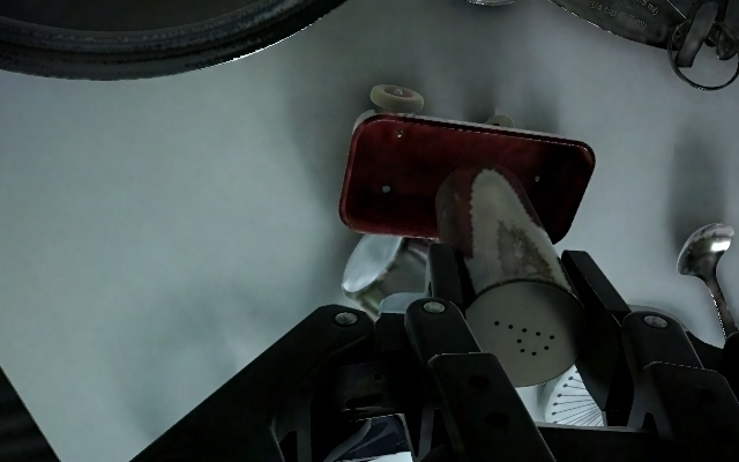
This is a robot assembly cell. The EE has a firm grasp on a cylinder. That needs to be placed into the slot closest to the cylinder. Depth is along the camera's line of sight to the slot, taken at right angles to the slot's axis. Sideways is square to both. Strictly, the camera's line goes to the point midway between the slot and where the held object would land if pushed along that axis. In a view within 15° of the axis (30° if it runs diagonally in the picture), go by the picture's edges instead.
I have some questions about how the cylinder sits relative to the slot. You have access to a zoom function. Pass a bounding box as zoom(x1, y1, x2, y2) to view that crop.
zoom(230, 2, 690, 462)
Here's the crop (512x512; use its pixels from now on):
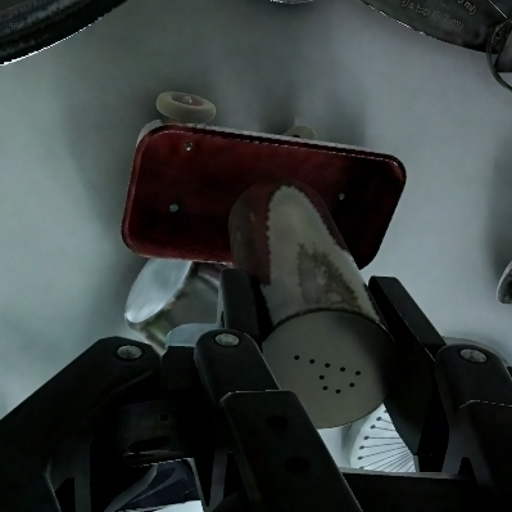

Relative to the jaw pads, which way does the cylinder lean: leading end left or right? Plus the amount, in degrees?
Left, 1 degree

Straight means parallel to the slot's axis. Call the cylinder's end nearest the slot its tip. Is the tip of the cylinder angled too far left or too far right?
Too far right

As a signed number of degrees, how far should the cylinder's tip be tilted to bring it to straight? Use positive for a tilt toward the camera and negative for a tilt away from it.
+11°

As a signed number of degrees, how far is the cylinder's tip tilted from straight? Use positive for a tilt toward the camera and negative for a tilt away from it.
-11°
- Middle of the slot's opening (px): (266,207)
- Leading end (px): (277,224)
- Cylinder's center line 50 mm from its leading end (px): (301,300)
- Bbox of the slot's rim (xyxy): [122, 128, 409, 272]
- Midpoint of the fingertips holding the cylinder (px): (302,304)
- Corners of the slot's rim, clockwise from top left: (146,128), (409,163), (365,272), (122,251)
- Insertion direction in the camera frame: [-0.17, -0.50, 0.85]
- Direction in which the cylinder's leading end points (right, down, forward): [0.05, -0.44, 0.90]
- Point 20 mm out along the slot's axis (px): (286,234)
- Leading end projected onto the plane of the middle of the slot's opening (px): (265,207)
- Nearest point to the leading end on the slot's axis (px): (278,223)
